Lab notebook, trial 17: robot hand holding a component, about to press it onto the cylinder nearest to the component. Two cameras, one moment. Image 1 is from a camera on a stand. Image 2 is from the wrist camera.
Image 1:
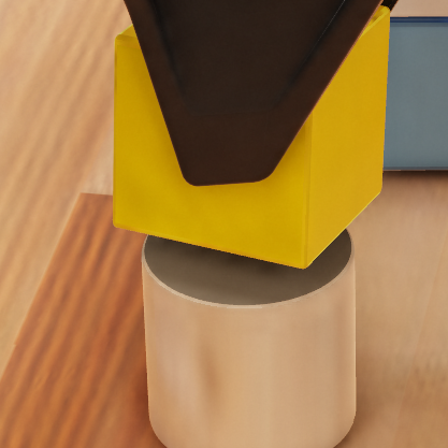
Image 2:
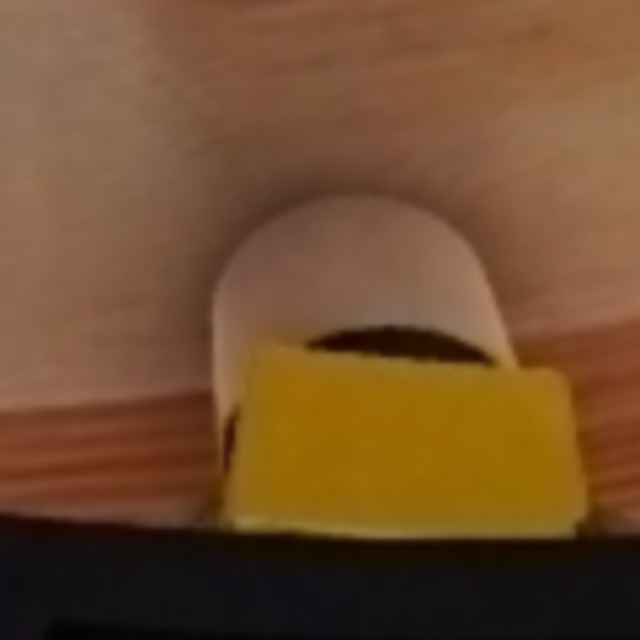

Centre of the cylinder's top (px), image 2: (379, 453)
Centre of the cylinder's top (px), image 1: (248, 247)

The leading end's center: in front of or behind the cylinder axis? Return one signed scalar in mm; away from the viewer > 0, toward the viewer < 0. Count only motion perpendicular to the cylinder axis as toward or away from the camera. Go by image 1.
-0.5
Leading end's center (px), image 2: (391, 486)

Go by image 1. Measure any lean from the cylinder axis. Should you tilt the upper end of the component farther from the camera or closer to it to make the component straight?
closer
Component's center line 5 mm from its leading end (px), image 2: (390, 515)
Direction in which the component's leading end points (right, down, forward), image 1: [-0.07, 0.89, 0.45]
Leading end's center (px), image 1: (249, 210)

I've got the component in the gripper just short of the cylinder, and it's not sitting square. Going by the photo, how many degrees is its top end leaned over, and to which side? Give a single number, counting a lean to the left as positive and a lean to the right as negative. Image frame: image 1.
-2.9°

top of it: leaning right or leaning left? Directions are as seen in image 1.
right
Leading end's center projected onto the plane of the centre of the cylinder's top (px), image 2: (383, 449)
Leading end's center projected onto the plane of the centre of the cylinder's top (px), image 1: (250, 248)
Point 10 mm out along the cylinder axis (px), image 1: (246, 187)
